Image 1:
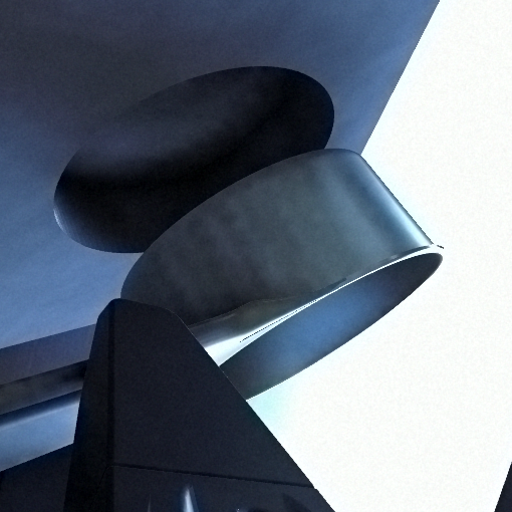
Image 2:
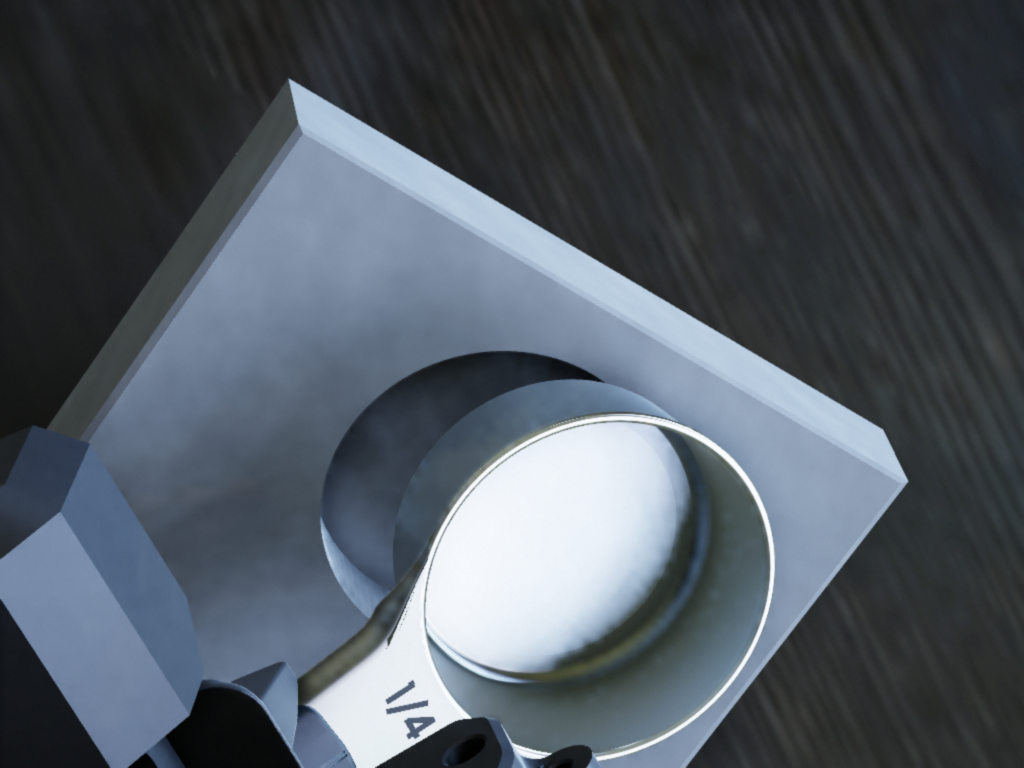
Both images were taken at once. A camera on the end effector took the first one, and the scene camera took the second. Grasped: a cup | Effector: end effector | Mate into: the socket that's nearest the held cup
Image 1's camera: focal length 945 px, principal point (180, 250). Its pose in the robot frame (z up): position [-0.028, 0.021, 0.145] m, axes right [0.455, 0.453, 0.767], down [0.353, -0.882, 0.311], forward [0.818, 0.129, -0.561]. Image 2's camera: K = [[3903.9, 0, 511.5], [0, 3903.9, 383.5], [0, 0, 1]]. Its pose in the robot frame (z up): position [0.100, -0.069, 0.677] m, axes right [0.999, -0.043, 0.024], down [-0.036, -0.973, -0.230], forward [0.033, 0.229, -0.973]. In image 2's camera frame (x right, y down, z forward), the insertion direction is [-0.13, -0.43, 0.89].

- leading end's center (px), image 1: (240, 230)
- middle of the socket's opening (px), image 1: (197, 170)
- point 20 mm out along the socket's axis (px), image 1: (235, 255)
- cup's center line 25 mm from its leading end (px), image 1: (307, 339)
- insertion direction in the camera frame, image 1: [-0.34, -0.83, 0.44]
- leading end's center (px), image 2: (549, 532)
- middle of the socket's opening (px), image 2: (492, 507)
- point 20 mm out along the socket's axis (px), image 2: (508, 564)
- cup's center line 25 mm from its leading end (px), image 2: (597, 590)
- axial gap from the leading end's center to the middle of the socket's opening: 12.1 mm
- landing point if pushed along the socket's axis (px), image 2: (539, 498)
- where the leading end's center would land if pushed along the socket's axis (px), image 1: (217, 181)
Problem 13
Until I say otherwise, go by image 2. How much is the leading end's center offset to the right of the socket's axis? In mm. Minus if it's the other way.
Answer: 7.9
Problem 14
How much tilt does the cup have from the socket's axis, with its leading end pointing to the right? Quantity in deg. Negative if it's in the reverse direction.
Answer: -11
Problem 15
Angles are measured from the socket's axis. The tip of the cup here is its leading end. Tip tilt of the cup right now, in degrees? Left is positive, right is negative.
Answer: +11°
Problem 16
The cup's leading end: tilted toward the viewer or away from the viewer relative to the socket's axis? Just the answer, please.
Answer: away
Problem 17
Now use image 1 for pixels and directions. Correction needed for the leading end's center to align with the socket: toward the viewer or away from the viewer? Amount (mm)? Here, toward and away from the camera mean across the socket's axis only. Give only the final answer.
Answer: toward, 7.5 mm
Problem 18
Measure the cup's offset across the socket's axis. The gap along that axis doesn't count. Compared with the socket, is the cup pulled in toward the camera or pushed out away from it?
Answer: Pushed out
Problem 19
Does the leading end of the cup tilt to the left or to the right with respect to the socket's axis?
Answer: left
